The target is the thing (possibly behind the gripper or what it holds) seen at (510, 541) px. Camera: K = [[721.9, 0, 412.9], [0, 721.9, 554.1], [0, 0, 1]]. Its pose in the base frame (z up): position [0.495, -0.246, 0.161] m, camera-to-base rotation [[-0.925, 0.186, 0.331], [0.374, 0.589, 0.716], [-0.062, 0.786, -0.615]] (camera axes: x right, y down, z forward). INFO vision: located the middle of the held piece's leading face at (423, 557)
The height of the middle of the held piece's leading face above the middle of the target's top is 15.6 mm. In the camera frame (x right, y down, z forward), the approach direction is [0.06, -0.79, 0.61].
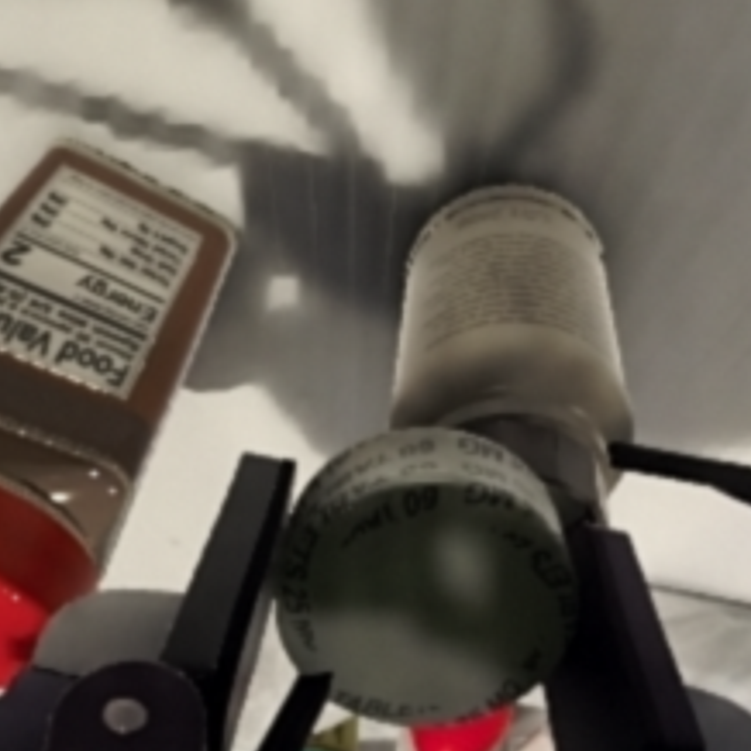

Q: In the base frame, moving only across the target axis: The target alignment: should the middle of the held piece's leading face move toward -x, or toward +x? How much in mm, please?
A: -x, 8 mm
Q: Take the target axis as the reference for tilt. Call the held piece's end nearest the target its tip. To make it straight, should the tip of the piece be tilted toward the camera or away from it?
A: The tip should be tilted 21° toward the camera.
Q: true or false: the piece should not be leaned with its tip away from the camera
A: true
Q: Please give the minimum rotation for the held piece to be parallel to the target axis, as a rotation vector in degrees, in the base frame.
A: [-17, 12, 0]
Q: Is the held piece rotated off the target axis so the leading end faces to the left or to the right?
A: Left
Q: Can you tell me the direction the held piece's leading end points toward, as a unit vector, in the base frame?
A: [0.21, 0.30, -0.93]
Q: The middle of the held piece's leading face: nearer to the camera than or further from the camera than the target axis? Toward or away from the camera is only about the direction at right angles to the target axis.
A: Nearer
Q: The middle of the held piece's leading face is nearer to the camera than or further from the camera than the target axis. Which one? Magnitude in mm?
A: Nearer, 15 mm
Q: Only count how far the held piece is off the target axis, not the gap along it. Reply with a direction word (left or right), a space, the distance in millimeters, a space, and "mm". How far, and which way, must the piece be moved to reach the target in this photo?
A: right 14 mm
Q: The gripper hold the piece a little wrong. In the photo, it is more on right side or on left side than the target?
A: Left side
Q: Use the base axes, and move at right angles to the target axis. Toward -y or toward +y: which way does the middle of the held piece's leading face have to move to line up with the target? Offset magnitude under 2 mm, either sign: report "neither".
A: +y
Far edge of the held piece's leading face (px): (430, 663)
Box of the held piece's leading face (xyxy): [285, 427, 560, 664]
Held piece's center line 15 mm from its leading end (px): (427, 619)
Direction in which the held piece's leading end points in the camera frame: [-0.03, -0.52, 0.85]
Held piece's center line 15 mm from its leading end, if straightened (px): (416, 648)
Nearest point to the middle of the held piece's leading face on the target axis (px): (512, 618)
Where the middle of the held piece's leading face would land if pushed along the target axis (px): (428, 478)
